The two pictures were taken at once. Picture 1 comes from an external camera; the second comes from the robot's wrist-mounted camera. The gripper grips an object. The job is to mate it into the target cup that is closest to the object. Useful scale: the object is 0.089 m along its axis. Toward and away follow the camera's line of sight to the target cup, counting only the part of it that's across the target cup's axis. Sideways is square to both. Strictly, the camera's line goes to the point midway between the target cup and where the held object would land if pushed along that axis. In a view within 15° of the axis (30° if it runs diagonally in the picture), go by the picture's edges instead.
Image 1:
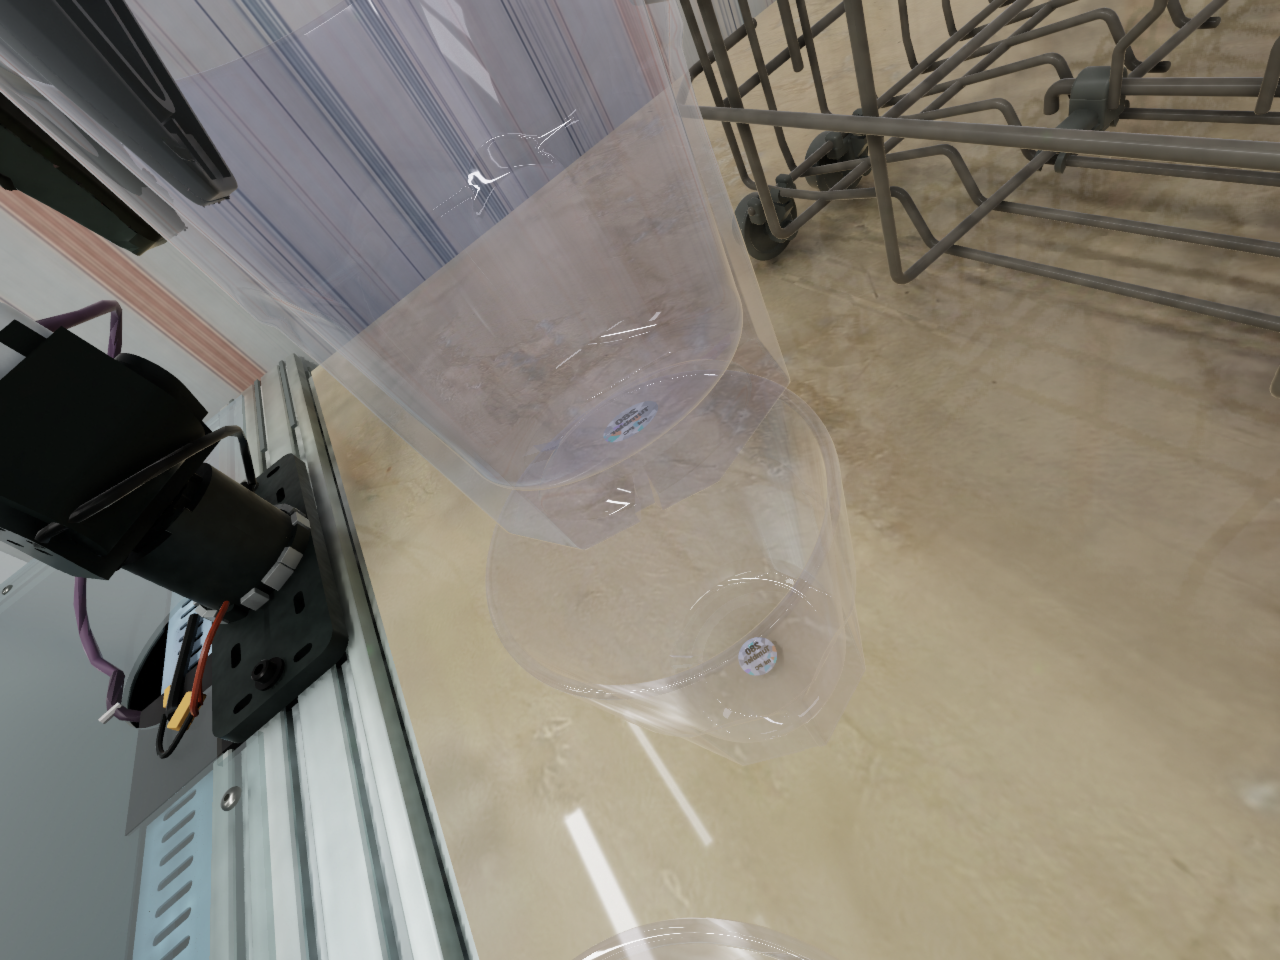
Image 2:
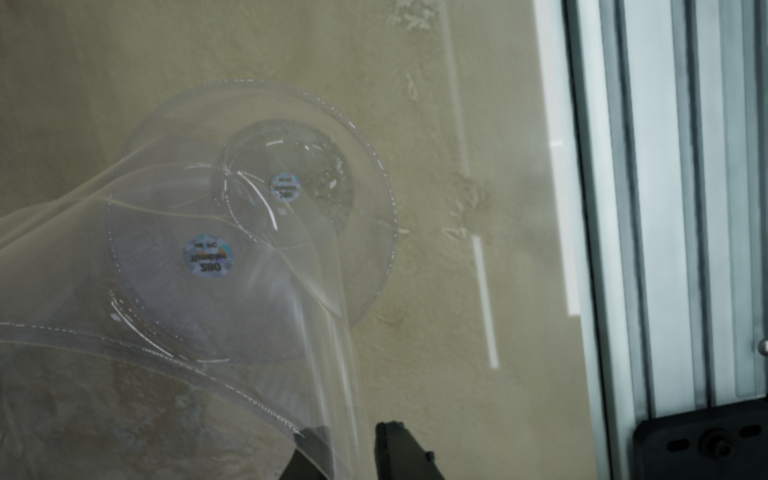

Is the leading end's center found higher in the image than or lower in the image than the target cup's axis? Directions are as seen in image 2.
Lower
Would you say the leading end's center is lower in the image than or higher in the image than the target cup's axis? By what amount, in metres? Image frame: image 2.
0.0020 m lower
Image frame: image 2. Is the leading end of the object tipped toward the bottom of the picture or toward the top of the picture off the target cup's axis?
Up
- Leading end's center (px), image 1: [638, 433]
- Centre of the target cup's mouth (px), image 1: [643, 505]
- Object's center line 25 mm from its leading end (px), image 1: [568, 328]
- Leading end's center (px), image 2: [210, 250]
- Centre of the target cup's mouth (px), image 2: [251, 229]
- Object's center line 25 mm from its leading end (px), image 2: [186, 305]
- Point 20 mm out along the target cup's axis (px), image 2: [238, 246]
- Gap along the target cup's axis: 0.0160 m
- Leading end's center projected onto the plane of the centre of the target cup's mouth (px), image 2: [223, 237]
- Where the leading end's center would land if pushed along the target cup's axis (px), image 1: [669, 479]
